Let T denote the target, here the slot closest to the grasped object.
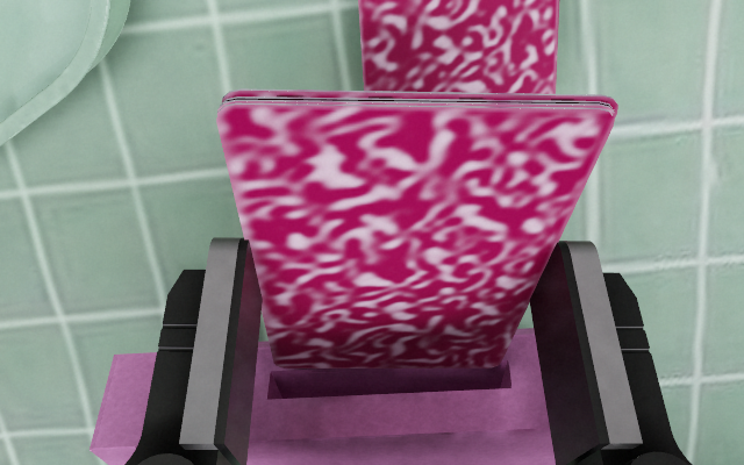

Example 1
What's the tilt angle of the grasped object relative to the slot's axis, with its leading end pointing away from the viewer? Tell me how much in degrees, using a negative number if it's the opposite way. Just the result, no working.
1
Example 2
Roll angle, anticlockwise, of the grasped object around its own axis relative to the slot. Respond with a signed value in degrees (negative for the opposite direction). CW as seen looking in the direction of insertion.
-1
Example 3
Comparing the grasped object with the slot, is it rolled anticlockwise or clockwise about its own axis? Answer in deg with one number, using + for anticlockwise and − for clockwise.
-1
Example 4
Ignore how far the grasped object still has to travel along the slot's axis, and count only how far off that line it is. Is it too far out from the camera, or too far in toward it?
Too far out from the camera, 2 mm.
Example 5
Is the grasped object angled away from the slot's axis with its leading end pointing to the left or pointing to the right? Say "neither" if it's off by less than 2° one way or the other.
left
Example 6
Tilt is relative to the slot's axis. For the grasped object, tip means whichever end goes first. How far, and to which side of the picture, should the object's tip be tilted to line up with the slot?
5° to the right
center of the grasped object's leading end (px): (387, 364)
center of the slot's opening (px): (388, 379)
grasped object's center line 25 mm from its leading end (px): (393, 317)
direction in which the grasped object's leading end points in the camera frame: [-0.03, 0.60, 0.80]
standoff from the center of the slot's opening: 4 mm
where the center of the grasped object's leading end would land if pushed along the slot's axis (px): (388, 371)
